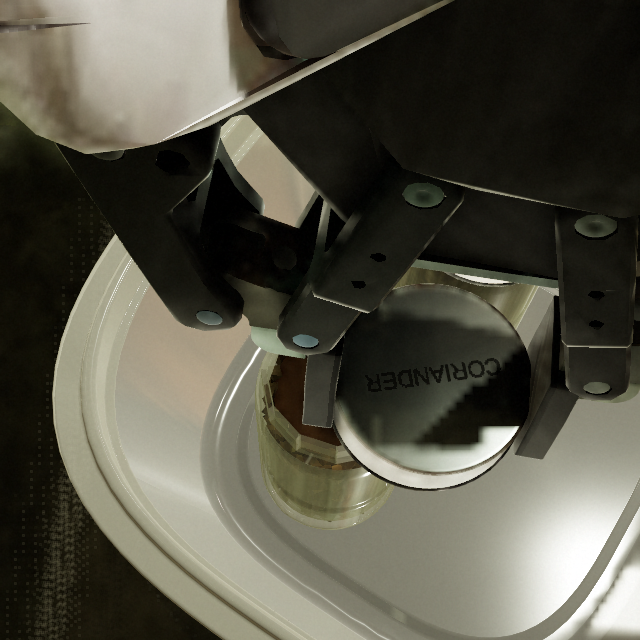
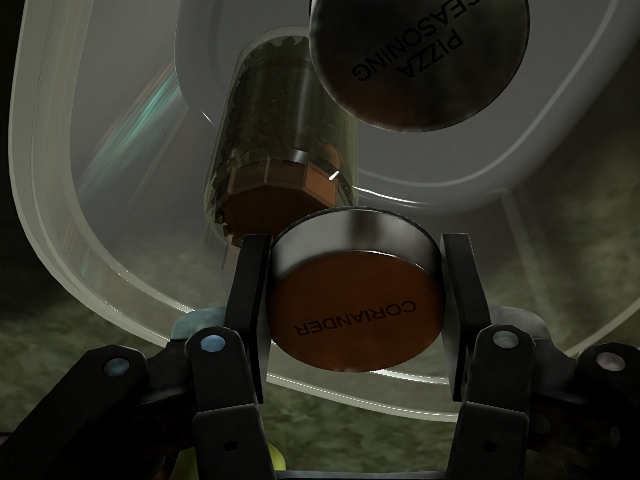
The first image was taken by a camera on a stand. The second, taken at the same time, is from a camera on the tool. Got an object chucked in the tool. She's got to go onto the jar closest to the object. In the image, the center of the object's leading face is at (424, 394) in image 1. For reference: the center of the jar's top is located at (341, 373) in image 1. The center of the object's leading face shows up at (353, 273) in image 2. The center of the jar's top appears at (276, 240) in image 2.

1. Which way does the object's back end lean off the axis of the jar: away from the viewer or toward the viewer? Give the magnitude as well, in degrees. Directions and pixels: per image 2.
Away, 1 deg
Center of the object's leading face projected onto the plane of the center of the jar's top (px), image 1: (420, 404)
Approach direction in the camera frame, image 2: [0.03, -0.66, 0.75]
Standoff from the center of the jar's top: 6.9 mm
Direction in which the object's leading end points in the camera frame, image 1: [-0.03, 0.36, 0.93]
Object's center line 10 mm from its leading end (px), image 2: (353, 303)

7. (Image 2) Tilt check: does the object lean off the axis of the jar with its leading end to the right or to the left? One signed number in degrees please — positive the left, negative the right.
+1
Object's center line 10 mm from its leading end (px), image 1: (430, 381)

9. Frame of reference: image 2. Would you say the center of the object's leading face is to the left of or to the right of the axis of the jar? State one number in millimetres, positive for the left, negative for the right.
-19.7

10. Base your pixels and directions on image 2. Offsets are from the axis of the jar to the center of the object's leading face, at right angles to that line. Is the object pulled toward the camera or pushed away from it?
pushed

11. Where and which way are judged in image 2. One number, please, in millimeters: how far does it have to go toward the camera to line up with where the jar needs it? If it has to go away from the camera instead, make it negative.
+3.2 mm
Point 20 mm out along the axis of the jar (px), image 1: (345, 343)
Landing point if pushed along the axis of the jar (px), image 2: (353, 254)
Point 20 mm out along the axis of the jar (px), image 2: (269, 297)

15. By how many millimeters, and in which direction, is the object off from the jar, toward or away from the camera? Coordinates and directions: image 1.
2.7 mm toward the camera

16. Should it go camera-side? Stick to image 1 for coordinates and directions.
No.
